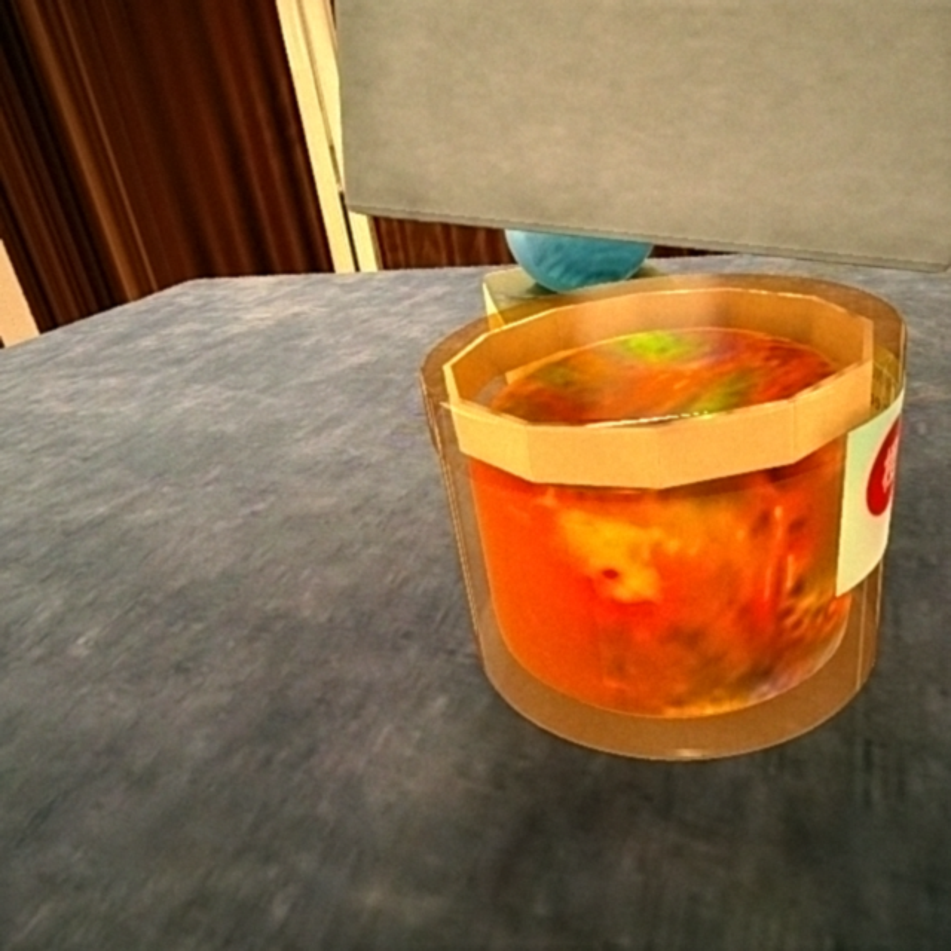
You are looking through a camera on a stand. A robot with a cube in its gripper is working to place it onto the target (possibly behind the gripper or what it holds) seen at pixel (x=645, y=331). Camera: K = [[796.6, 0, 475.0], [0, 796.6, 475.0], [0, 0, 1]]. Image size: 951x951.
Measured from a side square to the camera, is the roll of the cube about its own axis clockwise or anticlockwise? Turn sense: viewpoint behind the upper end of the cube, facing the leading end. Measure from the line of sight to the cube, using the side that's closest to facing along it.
clockwise

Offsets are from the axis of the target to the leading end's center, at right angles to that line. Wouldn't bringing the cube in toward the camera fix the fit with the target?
No

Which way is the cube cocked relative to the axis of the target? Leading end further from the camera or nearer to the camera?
further

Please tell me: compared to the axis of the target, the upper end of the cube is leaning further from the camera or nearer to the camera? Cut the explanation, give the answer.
nearer

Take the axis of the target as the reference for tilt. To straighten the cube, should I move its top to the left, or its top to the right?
Top to the left

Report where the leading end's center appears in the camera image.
x=650, y=194

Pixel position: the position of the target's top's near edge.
x=649, y=422

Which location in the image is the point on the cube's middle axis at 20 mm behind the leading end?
x=670, y=48

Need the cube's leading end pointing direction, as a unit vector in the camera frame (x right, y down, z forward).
[-0.03, 0.87, 0.49]

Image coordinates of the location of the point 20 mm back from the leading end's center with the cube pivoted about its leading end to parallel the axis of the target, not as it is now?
x=641, y=50

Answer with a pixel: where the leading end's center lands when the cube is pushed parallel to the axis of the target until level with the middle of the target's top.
x=660, y=352

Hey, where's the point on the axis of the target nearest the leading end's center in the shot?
x=635, y=185

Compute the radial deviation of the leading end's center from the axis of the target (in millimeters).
13 mm
